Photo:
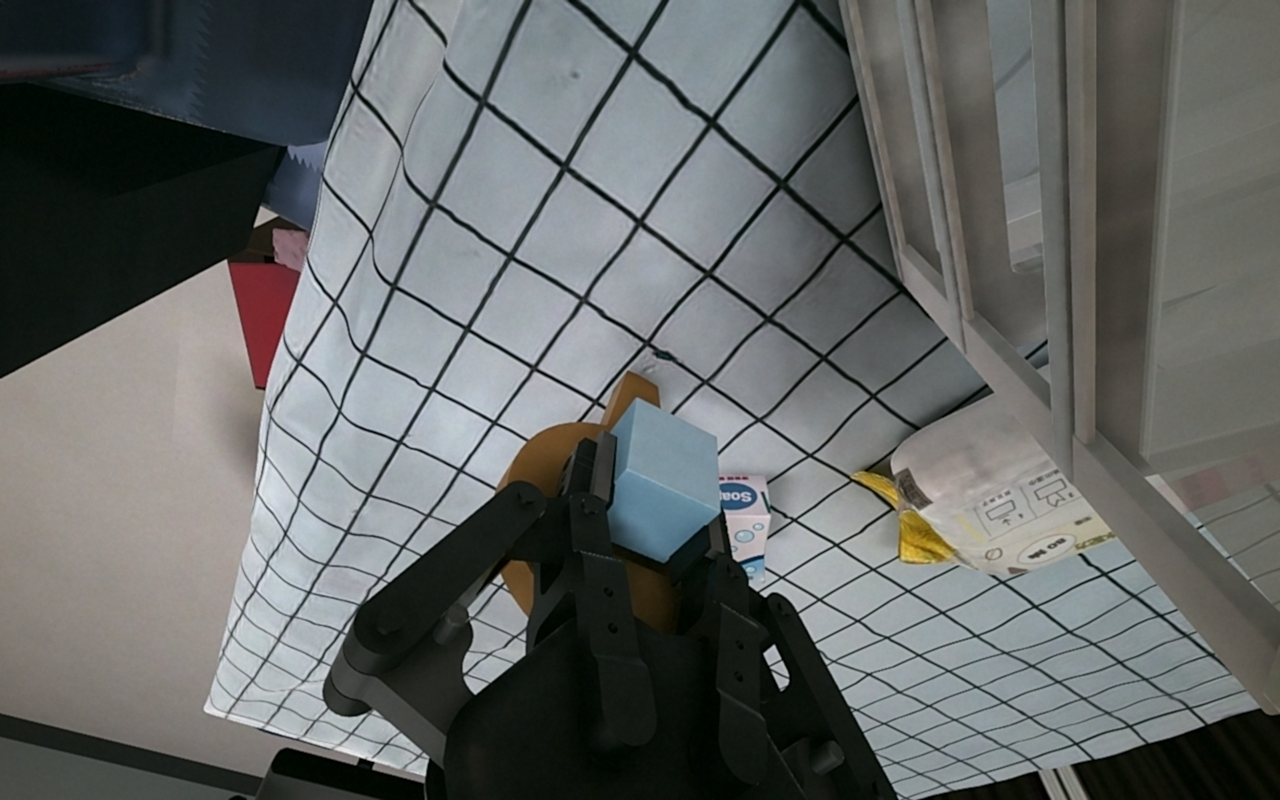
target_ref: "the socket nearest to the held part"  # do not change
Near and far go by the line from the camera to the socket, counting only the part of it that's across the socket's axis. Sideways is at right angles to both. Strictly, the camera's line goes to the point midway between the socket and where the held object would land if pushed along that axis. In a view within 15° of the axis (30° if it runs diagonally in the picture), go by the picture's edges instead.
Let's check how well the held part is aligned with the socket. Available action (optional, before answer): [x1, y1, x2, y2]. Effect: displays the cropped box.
[550, 400, 760, 610]
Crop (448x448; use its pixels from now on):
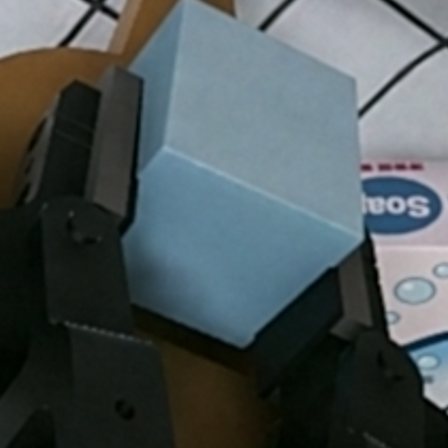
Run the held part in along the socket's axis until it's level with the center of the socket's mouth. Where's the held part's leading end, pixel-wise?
(154, 238)
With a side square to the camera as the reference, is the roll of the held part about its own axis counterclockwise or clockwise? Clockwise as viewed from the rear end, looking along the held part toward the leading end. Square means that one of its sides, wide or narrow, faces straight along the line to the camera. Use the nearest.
Counterclockwise
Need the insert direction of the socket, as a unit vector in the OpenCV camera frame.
[-0.53, 0.67, 0.52]
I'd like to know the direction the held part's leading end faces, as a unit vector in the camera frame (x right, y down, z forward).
[-0.50, 0.65, 0.58]
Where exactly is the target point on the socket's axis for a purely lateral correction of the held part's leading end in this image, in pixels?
(182, 244)
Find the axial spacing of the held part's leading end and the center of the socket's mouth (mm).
3.3
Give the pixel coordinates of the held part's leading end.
(163, 227)
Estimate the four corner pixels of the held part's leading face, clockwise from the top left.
(91, 115), (252, 189), (243, 350), (57, 273)
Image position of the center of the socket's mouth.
(172, 254)
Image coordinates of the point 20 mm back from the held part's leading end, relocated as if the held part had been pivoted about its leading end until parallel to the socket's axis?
(225, 159)
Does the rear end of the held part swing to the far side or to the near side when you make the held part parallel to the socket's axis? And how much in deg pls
4° to the far side
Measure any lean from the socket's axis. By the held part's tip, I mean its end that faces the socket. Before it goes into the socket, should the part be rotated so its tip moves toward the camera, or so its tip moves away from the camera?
It should be rotated so its tip moves toward the camera.
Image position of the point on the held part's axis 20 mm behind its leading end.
(221, 163)
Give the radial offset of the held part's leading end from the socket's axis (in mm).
4.3
